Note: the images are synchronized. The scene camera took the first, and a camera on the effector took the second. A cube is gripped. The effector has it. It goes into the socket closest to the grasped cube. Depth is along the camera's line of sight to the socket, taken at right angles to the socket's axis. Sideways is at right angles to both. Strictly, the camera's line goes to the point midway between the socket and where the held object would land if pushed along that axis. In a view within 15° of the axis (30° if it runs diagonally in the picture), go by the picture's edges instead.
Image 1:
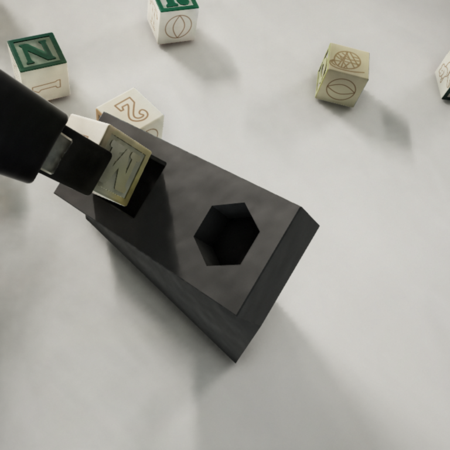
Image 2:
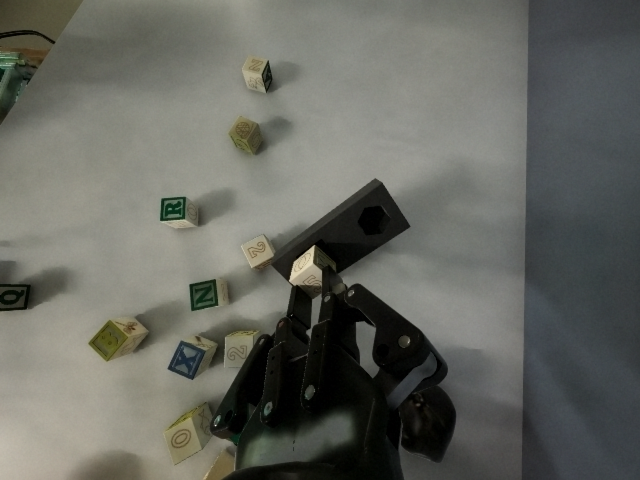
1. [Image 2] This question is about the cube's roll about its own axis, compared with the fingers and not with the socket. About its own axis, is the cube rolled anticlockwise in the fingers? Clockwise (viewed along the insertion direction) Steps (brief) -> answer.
Across its leading end, its midline runs from (304, 253) to (325, 271)
Square in the fingers, that would run from (305, 252) to (323, 272)
So it's rolled about 7° anticlockwise
=> Yes

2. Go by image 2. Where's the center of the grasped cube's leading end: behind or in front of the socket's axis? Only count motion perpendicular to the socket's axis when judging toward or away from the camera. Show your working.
Image 2: leading end at (314, 262), socket at (318, 259)
Image 1: leading end at (120, 172), socket at (128, 178)
Let g be the gap along the axis, d the offset away from image 2's camera, and s the offset to the right in image 2
s ≈ -3.5 mm
In image 2 it looks 3.3 mm out along the axis: 0.49 g + 0.87 d + 0.01 s = 3.3
In image 1 it looks -0.4 mm across the axis (down is positive): 0.8 d + 0.6 s = -0.4
Solving: g = 3.0 mm, d = 2.1 mm
=> Behind

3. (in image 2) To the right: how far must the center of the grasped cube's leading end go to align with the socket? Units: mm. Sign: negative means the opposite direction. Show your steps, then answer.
Leading end at (314, 262), socket at (318, 259)
Gap along the axis ≈ 3.1 mm
Pushed straight in, it lands at (314, 260)
Its miss has a component of 3.5 px to the left
Scale that way ≈ 0.99 px/mm
Offset = 3.5 / 0.99 = 3.5 mm
=> 3.5

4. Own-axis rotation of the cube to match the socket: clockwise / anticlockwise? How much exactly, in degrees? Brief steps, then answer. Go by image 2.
Across its leading end, its midline runs from (304, 253) to (325, 271)
Matched to the socket, that would run from (305, 252) to (323, 272)
So it's rolled about 6° anticlockwise
=> 6° clockwise

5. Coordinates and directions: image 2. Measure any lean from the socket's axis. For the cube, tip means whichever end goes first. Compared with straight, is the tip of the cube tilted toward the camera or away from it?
The tip is tilted 5° toward the camera.

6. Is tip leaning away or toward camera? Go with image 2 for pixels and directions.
toward
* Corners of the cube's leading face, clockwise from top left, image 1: (114, 140), (153, 151), (126, 207), (89, 191)
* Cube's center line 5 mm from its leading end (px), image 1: (113, 168)
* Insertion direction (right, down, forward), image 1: [0.44, 0.31, 0.84]
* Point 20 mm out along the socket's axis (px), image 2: (318, 269)
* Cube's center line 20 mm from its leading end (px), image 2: (313, 275)
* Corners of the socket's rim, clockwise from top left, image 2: (295, 257), (321, 238), (340, 261), (315, 278)
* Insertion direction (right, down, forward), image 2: [-0.01, -0.41, 0.91]
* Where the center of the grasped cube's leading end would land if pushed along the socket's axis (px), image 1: (124, 174)
